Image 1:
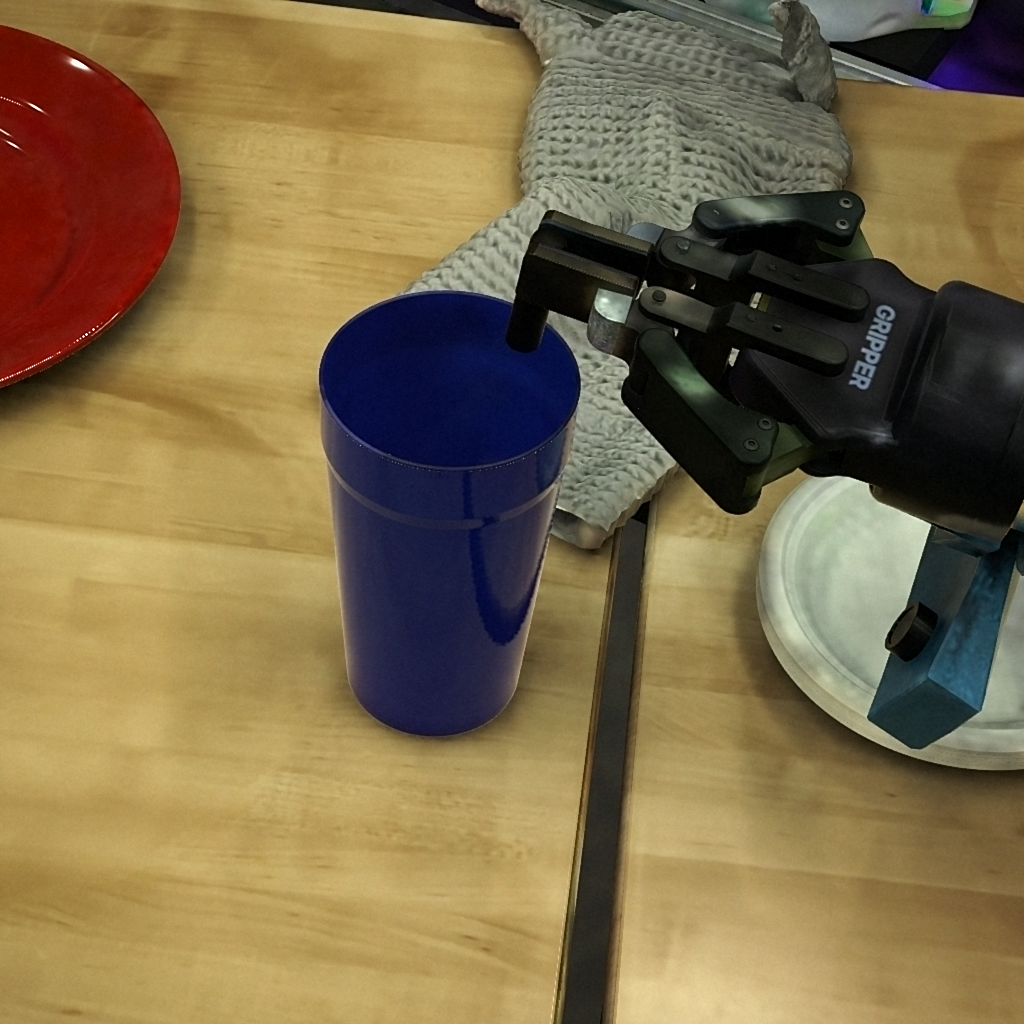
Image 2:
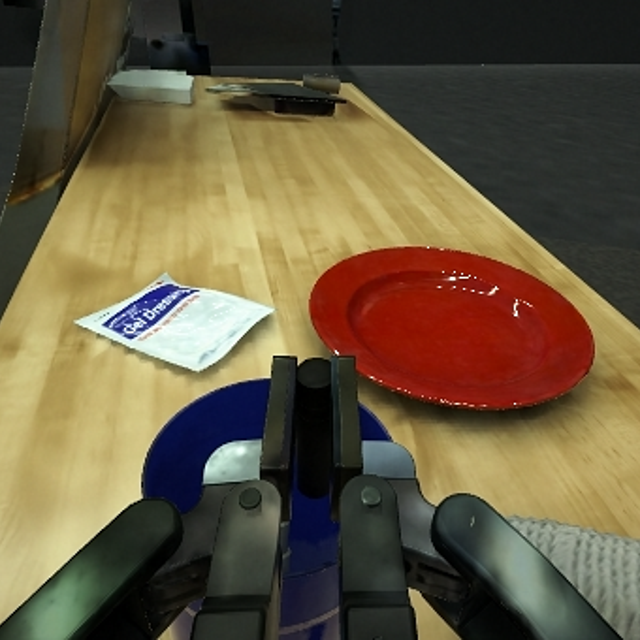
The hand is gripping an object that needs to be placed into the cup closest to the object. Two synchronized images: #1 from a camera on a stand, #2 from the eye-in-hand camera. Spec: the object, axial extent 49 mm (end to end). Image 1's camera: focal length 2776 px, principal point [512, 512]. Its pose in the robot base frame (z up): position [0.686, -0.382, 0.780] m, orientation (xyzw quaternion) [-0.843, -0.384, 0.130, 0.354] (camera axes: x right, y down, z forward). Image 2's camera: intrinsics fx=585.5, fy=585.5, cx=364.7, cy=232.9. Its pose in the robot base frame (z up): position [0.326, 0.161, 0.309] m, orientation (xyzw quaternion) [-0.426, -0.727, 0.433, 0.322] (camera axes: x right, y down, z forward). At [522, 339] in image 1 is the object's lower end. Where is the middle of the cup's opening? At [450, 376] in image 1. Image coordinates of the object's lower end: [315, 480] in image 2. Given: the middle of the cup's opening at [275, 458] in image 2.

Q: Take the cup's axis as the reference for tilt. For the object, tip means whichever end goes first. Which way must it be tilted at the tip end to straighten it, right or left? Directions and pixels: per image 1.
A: right
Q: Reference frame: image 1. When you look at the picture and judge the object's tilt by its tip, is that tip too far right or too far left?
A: The tip is too far left.
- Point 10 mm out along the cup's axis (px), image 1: [451, 354]
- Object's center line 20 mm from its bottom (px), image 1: [533, 298]
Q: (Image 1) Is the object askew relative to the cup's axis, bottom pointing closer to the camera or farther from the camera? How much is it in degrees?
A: 5.6 deg farther
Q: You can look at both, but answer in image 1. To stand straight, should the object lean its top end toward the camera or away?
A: away
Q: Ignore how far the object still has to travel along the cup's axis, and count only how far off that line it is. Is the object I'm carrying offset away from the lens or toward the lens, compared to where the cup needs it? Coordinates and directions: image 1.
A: It's offset away from the lens.
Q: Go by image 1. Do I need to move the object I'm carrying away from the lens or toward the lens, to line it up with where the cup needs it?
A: I need to move it toward the lens.
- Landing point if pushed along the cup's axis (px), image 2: [313, 508]
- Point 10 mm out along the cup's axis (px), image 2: [276, 437]
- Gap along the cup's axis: 12.3 mm
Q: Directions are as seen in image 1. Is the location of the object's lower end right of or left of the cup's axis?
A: Right
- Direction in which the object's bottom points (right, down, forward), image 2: [-0.05, 0.83, 0.55]
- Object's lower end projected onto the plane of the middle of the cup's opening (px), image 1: [520, 366]
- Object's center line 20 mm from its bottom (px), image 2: [315, 439]
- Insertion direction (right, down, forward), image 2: [-0.10, 0.90, 0.42]
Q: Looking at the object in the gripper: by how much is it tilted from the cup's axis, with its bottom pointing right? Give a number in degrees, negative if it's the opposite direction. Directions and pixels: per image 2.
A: 3.3
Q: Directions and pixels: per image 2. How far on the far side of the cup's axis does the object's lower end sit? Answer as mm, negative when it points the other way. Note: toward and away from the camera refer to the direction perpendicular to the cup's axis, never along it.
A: -20.1
